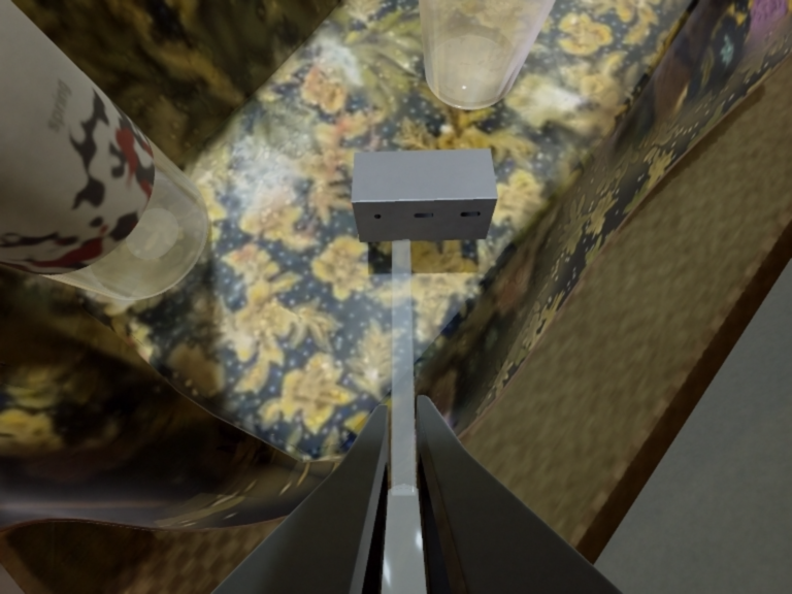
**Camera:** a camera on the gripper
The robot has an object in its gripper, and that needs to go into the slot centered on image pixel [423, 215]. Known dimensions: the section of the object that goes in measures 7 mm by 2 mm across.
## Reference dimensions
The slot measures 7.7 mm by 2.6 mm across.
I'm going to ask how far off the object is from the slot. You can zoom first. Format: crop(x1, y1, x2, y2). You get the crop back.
crop(340, 160, 480, 300)
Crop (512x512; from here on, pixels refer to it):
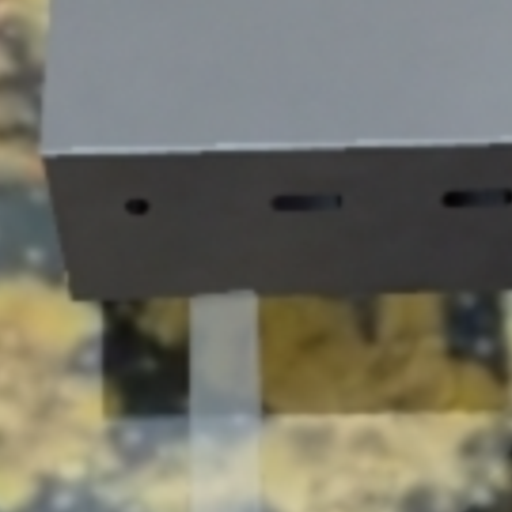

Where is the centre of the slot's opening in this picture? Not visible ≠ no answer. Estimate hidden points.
(307, 202)

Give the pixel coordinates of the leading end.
(223, 296)

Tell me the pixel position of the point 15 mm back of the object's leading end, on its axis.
(225, 422)

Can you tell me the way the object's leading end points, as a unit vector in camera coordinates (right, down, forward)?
[-0.01, -0.89, 0.45]

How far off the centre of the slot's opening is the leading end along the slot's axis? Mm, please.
11.9 mm

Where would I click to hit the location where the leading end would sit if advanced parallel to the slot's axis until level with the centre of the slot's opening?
(222, 204)

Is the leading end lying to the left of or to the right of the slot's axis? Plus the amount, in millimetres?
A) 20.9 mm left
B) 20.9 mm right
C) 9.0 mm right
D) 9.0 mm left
D

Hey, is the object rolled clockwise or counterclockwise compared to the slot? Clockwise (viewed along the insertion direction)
counterclockwise

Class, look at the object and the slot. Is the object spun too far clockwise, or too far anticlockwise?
anticlockwise
